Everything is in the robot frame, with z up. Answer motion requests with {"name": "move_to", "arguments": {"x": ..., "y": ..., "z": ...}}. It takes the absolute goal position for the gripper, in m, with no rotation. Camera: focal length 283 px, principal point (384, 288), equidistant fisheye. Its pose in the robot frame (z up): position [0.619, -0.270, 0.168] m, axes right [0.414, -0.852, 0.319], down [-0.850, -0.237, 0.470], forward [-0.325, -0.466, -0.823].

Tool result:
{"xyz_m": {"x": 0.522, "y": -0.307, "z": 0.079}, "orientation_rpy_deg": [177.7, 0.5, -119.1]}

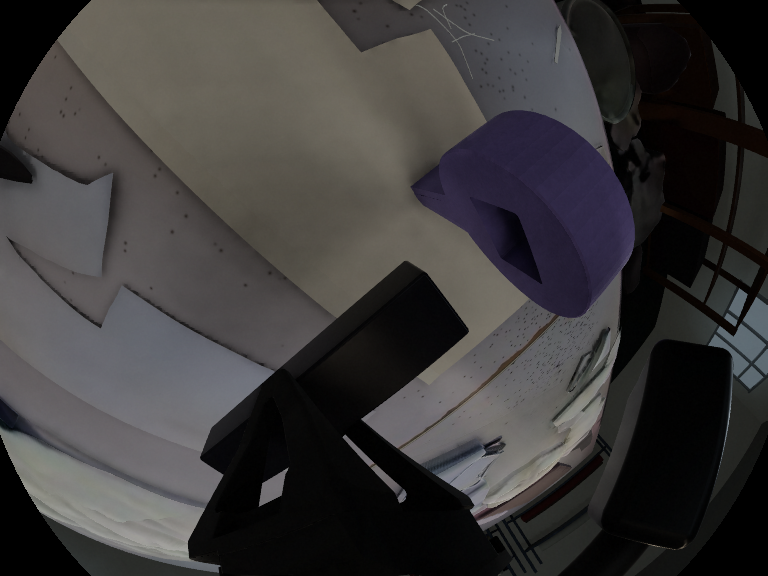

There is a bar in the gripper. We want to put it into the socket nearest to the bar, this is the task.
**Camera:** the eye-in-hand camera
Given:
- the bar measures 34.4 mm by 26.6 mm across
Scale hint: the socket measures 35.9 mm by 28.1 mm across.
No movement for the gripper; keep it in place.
{"name": "move_to", "arguments": {"x": 0.522, "y": -0.307, "z": 0.079}}

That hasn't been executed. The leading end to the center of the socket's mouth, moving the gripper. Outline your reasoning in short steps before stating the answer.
Now at {"x": 0.522, "y": -0.307, "z": 0.079}
Move by {"x": 0.034, "y": -0.007, "z": 0.013}
x: 0.522 + 0.034 = 0.556
y: -0.307 - 0.007 = -0.314
z: 0.079 + 0.013 = 0.092
Answer: {"name": "move_to", "arguments": {"x": 0.556, "y": -0.314, "z": 0.092}}

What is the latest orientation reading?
[177.7, 0.5, -119.1]
